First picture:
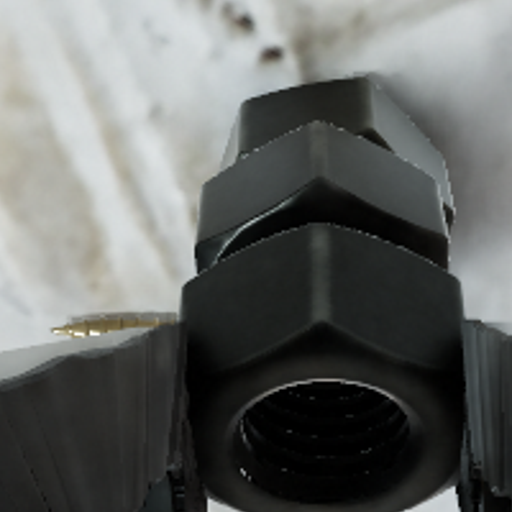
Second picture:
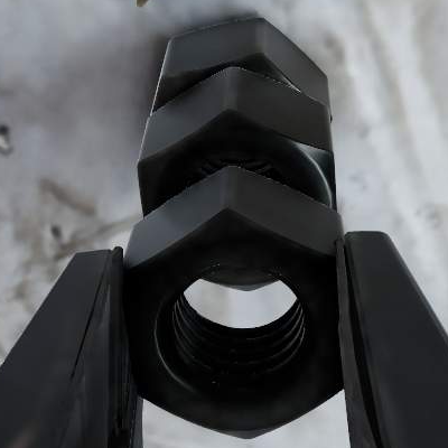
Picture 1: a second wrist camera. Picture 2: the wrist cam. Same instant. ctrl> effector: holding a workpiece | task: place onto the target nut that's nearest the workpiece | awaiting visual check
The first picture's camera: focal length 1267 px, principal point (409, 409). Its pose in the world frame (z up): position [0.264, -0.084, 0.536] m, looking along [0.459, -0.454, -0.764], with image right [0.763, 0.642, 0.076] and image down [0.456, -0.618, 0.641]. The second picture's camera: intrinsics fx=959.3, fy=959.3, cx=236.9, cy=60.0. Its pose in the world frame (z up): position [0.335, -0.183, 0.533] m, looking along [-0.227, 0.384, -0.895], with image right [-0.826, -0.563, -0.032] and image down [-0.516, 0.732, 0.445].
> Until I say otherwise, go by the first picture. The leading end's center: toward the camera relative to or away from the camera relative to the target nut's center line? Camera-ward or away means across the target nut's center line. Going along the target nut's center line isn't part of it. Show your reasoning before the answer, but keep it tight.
The first picture: leading end at (323, 328), target nut at (325, 310)
The second picture: leading end at (241, 269), target nut at (238, 211)
Let g be the gap along the axis, d the offset away from the first picture's camera, and s the offset to the right in the first picture
s ≈ -0.2 mm
In the first picture it looks 1.4 mm out along the axis: 0.58 g + 0.81 d = 1.4
In the second picture it looks 5.9 mm out along the axis: 0.58 g - 0.81 d + 0.11 s = 5.9
Solving: g = 6.3 mm, d = -2.8 mm
So: toward
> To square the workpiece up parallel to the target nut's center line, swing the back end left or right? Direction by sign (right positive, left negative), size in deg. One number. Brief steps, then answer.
Leading end at (323, 328)
10 mm back along its center line: (325, 426)
If it were straight, that would be at (327, 409)
The difference has a component of 2.4 px left
At about 13.71 px/mm, that's 2.4 / 13.71 = 0.2 mm
Its back end leans asin(0.2 / 10) = 1° that way, so its leading end points right
So: 1
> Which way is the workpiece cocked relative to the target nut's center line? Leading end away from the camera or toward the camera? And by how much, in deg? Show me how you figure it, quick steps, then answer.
Leading end at (323, 328)
10 mm back along its center line: (325, 426)
If it were straight, that would be at (327, 409)
The difference has a component of 17.8 px away from the camera
At about 10.44 px/mm, that's 17.8 / 10.44 = 1.7 mm
Its back end leans asin(1.7 / 10) = 10° that way, so its leading end points toward the camera
So: toward, 10 degrees
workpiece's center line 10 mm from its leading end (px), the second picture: (238, 323)
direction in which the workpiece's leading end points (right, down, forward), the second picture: [0.03, -0.29, 0.96]
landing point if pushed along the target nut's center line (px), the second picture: (242, 232)
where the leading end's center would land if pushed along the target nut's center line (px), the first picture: (322, 283)
